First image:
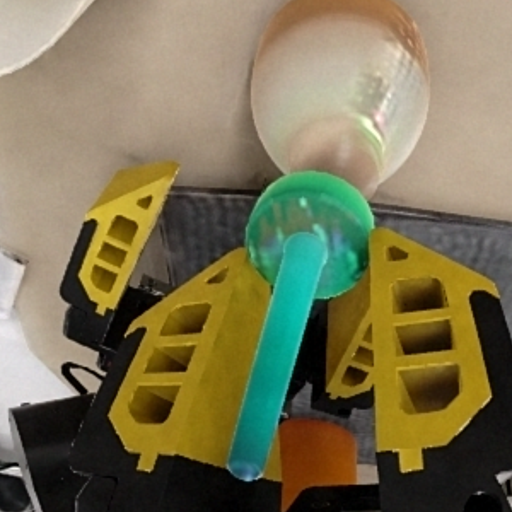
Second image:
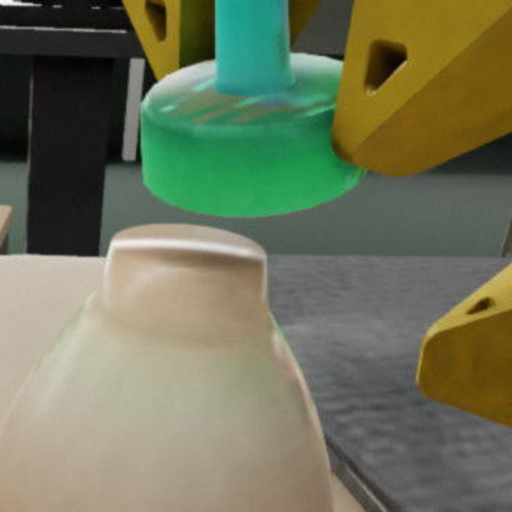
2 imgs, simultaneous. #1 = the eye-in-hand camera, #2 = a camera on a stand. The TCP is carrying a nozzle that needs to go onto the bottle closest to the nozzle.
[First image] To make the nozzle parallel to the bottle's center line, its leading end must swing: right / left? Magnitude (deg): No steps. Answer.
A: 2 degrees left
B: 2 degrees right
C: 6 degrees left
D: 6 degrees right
C
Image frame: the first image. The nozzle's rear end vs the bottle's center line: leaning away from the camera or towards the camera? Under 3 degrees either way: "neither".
Towards
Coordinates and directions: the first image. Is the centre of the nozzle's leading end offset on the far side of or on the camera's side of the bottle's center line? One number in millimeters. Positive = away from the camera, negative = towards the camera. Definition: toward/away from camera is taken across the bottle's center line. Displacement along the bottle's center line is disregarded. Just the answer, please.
6.6
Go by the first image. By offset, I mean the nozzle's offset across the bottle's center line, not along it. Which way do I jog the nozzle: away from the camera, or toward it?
toward
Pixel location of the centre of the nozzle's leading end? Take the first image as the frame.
(314, 226)
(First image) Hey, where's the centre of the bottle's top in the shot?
(335, 178)
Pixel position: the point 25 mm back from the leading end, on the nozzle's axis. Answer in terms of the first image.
(296, 280)
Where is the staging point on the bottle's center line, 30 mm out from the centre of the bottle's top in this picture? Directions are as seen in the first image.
(330, 255)
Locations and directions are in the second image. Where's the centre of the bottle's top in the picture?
(187, 246)
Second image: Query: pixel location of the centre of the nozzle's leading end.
(252, 171)
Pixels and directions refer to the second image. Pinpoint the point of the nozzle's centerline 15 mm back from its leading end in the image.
(253, 67)
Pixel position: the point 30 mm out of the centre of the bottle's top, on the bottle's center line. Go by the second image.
(214, 40)
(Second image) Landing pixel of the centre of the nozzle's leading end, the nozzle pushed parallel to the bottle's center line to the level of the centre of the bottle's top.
(239, 254)
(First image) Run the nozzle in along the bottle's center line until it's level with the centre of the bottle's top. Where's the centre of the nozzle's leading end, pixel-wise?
(317, 196)
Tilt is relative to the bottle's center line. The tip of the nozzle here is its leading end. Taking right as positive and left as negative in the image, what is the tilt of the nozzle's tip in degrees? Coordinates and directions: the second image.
8°
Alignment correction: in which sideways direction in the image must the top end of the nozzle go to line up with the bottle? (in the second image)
Right
